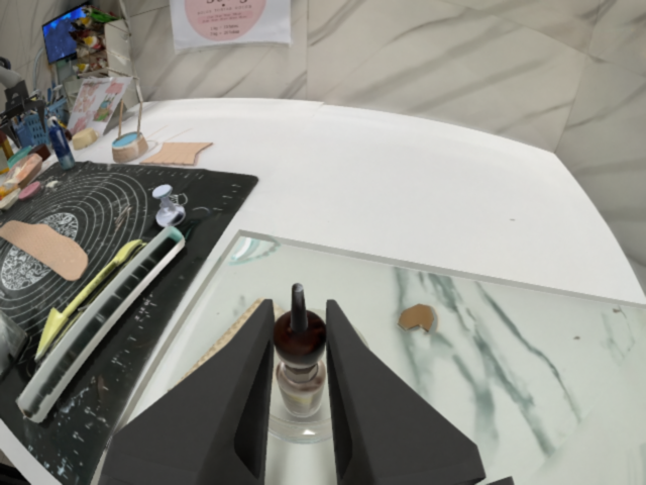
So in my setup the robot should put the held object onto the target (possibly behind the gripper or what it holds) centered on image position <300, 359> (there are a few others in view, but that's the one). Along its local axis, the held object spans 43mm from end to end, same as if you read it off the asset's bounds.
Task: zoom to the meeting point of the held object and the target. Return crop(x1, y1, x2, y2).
crop(220, 240, 400, 420)
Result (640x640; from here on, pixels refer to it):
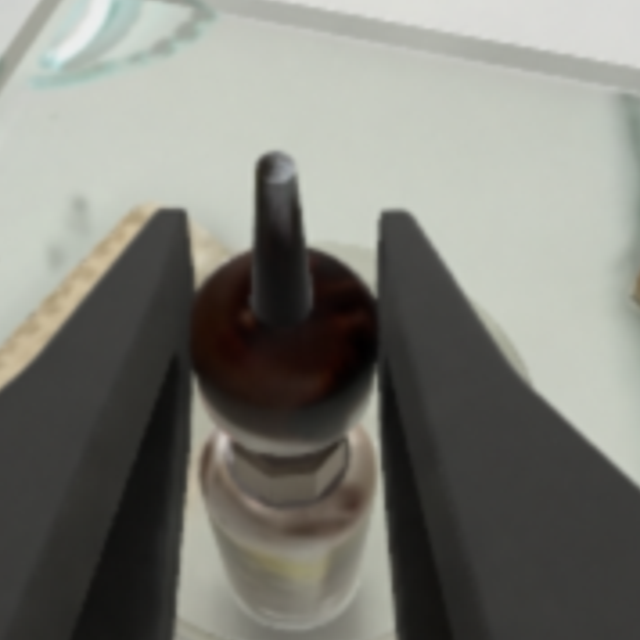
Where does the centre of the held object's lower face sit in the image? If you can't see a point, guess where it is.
(286, 378)
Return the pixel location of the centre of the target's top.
(286, 423)
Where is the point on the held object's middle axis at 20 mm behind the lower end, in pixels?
(281, 296)
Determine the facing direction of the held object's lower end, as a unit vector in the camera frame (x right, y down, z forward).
[-0.04, 0.70, 0.71]
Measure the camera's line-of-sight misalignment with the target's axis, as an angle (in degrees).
23
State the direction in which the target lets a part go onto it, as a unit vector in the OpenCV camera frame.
[-0.04, 0.71, 0.70]
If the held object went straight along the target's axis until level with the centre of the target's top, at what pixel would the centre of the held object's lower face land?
(289, 434)
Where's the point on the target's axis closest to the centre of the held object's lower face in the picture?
(282, 367)
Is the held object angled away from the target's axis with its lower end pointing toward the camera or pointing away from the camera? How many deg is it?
1 deg away
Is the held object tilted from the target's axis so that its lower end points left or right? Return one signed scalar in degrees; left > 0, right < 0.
0
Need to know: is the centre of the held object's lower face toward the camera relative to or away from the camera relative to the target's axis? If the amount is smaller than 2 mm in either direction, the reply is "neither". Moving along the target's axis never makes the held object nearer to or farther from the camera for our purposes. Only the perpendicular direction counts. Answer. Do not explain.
neither
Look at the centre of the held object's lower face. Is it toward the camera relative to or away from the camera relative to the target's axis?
Toward
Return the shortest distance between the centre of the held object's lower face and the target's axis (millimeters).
1.6
